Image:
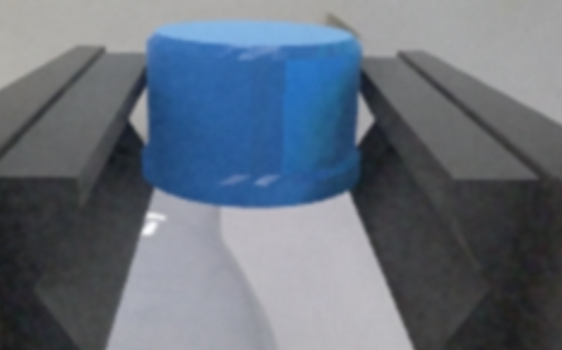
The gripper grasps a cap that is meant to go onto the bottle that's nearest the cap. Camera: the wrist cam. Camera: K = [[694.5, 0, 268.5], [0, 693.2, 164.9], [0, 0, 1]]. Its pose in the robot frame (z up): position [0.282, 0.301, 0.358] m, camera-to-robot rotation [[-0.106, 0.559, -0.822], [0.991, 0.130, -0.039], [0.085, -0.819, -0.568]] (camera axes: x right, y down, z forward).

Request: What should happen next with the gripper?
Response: Swing the cap's upper end 17° toward the viewer, pivoting on its leading end. Shift the cap 17.0 mm to the left and 7.1 mm away from the viewer. Then push it straight on.
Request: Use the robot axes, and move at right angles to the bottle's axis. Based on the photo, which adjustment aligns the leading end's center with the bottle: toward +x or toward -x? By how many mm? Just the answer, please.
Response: -x, 4.1 mm
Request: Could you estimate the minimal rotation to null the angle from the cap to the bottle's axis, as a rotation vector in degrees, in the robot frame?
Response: [-5, 16, 0]
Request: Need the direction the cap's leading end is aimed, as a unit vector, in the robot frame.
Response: [0.28, 0.08, -0.96]
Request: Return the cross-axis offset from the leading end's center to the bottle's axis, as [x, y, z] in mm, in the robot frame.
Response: [-4.1, -18.0, 0.0]
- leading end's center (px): (251, 169)
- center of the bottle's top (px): (143, 183)
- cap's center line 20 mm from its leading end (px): (254, 37)
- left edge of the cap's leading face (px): (143, 169)
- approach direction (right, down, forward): [-0.08, 0.82, 0.57]
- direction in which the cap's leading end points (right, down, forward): [-0.03, 0.95, 0.31]
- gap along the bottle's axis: 8.5 mm
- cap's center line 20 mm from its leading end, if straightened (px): (262, 49)
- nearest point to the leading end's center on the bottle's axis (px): (142, 140)
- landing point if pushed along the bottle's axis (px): (248, 212)
